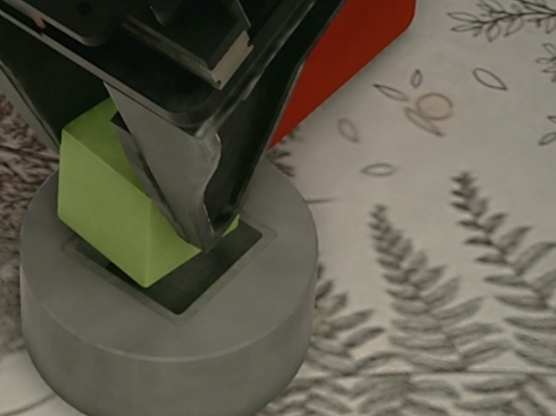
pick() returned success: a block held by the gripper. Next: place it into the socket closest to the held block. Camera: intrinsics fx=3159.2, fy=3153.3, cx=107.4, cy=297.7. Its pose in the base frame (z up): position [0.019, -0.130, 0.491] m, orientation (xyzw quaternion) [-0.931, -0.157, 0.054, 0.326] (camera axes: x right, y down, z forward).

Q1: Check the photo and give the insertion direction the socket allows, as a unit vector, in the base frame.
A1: [0.00, 0.00, -1.00]

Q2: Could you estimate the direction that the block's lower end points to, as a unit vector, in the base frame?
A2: [-0.02, -0.06, -1.00]

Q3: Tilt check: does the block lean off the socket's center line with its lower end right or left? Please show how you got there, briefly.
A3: Lower end at (147, 222)
10 mm back along its center line: (150, 186)
If it were straight, that would be at (148, 188)
The difference has a component of 1.9 px right
At about 5.27 px/mm, that's 1.9 / 5.27 = 0.4 mm
Its upper end leans asin(0.4 / 10) = 2° that way, so its lower end points left
Answer: left

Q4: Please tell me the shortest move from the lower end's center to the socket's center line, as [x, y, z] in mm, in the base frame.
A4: [5.0, -1.8, 0.0]

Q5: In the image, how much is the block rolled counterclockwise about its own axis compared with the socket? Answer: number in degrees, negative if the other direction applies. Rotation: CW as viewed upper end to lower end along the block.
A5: -7

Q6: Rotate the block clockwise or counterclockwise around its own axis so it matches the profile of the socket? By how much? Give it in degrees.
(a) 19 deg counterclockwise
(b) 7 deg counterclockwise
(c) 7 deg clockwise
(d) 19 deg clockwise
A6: b

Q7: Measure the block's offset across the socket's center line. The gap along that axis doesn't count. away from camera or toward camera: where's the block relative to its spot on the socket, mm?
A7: away from camera, 3.2 mm

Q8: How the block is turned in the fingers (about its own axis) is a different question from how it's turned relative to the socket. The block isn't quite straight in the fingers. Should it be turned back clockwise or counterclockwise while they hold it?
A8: It should be turned back counterclockwise, 6 degrees.

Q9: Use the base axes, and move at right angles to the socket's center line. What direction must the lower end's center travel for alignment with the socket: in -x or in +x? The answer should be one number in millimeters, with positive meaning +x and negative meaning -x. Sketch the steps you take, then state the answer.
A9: Move right ≈ 4.2 mm, along [0.95, 0.30, 0.00]
Move away from the camera ≈ -3.2 mm, along [-0.30, 0.95, 0.00]
x: 4.2 × 0.95 + -3.2 × -0.3 = 4.9 mm
Answer: +4.9

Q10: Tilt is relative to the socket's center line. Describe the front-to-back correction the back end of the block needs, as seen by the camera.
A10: Leaning toward the camera

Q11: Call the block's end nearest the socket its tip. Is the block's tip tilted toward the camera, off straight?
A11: Yes.

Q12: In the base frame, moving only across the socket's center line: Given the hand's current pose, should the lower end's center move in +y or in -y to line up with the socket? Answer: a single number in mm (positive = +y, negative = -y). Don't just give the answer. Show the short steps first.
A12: Move right ≈ 4.2 mm, along [0.95, 0.30, 0.00]
Move away from the camera ≈ -3.2 mm, along [-0.30, 0.95, 0.00]
y: 4.2 × 0.3 + -3.2 × 0.95 = -1.8 mm
Answer: -1.8

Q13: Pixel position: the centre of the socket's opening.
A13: (169, 241)

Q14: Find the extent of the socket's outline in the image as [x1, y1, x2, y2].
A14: [72, 168, 265, 316]

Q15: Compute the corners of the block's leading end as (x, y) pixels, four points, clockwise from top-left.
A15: (55, 217), (150, 156), (239, 227), (144, 291)

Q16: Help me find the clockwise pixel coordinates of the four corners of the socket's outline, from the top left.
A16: (72, 247), (159, 168), (265, 234), (178, 316)

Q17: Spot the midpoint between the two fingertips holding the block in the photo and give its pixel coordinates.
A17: (172, 141)

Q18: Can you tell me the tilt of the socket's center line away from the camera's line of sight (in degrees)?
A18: 40 deg

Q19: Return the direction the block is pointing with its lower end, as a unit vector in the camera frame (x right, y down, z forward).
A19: [-0.04, 0.66, 0.75]

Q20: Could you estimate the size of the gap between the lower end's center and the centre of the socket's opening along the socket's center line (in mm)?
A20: 1.6 mm

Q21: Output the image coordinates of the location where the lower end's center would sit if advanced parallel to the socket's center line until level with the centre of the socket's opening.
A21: (147, 228)
